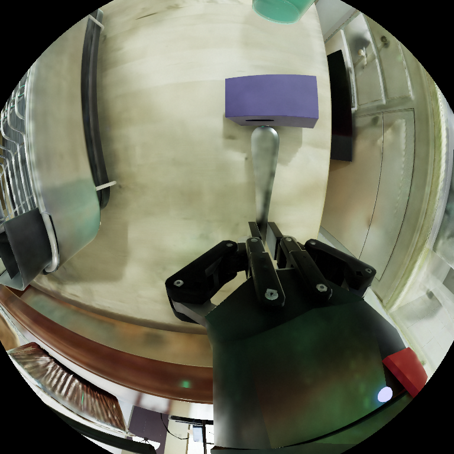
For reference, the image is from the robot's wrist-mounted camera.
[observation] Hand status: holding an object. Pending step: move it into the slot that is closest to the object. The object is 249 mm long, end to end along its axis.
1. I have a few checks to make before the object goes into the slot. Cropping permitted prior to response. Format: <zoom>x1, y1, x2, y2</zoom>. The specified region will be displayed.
<zoom>200, 90, 330, 220</zoom>
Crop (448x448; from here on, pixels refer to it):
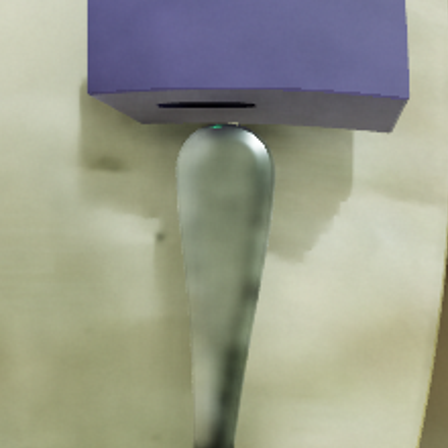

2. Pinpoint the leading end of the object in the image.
[225, 123]

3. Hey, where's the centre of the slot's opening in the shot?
[205, 105]

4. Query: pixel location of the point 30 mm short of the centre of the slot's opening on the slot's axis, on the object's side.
[204, 216]

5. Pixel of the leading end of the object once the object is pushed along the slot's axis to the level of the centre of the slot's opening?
[225, 102]

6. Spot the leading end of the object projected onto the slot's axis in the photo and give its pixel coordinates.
[205, 125]

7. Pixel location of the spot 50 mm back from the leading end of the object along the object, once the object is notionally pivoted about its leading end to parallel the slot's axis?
[220, 317]

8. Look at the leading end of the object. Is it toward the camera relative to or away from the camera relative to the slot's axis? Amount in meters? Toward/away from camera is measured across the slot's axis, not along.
Unclear from this view: somewhere between 0.0130 m toward and 0.0020 m toward. A closer look or another angle would help.

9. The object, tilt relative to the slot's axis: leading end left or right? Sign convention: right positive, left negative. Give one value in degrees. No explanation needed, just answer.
0

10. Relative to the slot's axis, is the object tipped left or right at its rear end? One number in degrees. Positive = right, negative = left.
0

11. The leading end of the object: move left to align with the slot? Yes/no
yes

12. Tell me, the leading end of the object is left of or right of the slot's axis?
right

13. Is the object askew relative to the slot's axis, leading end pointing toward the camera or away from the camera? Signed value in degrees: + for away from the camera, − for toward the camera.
-2
